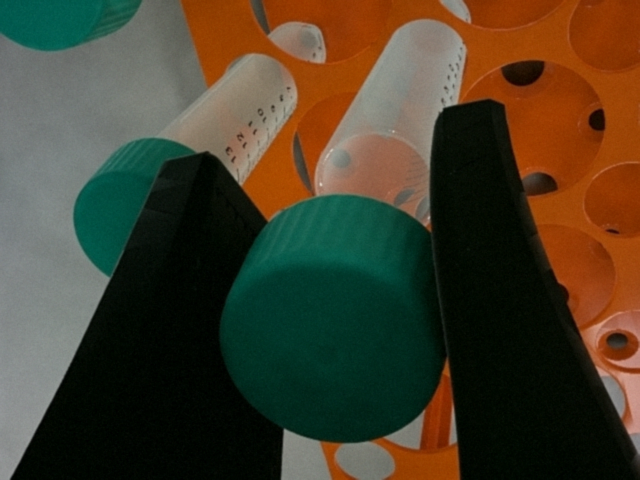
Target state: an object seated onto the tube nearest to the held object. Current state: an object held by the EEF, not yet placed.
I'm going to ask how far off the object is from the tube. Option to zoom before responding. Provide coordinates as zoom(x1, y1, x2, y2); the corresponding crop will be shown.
zoom(210, 90, 600, 480)
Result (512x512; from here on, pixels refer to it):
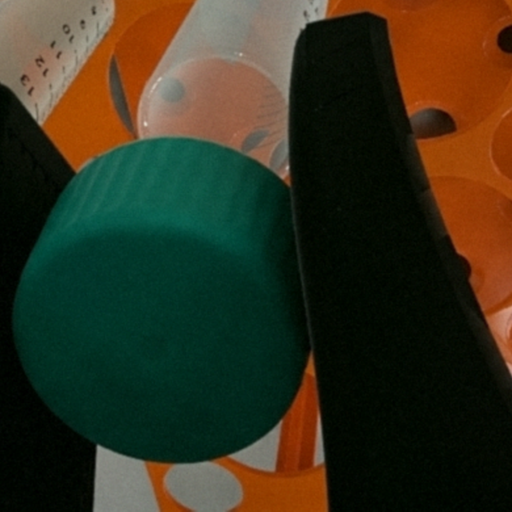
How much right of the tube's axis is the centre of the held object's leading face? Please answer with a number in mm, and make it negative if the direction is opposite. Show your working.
Leading end at (182, 265), tube at (219, 127)
Gap along the axis ≈ 24.2 mm
Pushed straight on, it lands at (228, 130)
Its miss has a component of 9.5 px right
Scale that way ≈ 10.27 px/mm
Offset = 9.5 / 10.27 = 0.9 mm
Final answer: +0.9
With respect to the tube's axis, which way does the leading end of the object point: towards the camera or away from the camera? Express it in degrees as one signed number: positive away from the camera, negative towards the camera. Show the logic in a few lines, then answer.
If it were straight, the object would be seen about 35° from end-on
It's seen about 31° from end-on
Its rear end leans 35 - 31 = 4° towards the camera, so its leading end points away from the camera
Final answer: +4
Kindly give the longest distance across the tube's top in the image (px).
169 px
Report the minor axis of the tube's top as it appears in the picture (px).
151 px
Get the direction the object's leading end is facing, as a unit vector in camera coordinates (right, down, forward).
[0.21, -0.43, 0.88]
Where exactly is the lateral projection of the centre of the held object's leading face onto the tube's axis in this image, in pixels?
(171, 261)
